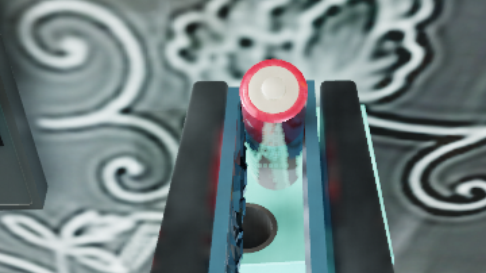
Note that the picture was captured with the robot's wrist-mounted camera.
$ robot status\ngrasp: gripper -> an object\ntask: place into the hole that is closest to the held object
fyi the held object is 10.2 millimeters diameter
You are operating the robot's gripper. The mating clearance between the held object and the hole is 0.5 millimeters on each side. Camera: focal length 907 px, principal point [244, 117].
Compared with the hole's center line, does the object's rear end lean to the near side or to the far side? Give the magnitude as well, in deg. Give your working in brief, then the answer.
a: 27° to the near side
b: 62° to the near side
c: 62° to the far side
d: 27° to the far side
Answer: If it were straight, the object would be seen about 42° from end-on
It's seen about 15° from end-on
Its rear end leans 42 - 15 = 27° to the near side, so its leading end points to the far side
=> a

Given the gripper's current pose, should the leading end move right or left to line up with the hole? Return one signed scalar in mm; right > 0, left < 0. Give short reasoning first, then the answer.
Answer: Leading end at [275, 165], hole at [245, 227]
Gap along the axis ≈ 20.1 mm
Pushed straight in, it lands at [277, 229]
Its miss has a component of 31.2 px right
Scale that way ≈ 4.72 px/mm
Offset = 31.2 / 4.72 = 6.6 mm
=> -6.6

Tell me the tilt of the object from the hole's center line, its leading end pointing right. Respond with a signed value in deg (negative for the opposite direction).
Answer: 1

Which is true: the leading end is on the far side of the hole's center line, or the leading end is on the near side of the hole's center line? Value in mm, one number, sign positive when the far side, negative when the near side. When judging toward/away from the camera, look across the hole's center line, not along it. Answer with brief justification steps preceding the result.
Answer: Leading end at [275, 165], hole at [245, 227]
Gap along the axis ≈ 20.1 mm
Pushed straight in, it lands at [277, 229]
Its miss has a component of 2.8 px to the near side
Scale that way ≈ 3.75 px/mm
Offset = 2.8 / 3.75 = 0.7 mm
=> -0.7

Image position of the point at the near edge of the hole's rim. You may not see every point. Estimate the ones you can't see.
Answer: [246, 249]

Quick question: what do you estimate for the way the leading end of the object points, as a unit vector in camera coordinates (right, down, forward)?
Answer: [0.04, 0.31, 0.95]

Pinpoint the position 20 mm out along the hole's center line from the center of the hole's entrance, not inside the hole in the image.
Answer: [242, 164]

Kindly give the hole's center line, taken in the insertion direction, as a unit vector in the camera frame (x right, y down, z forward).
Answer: [0.04, 0.71, 0.71]

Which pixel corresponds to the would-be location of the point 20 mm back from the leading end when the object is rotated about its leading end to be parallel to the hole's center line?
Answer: [274, 91]
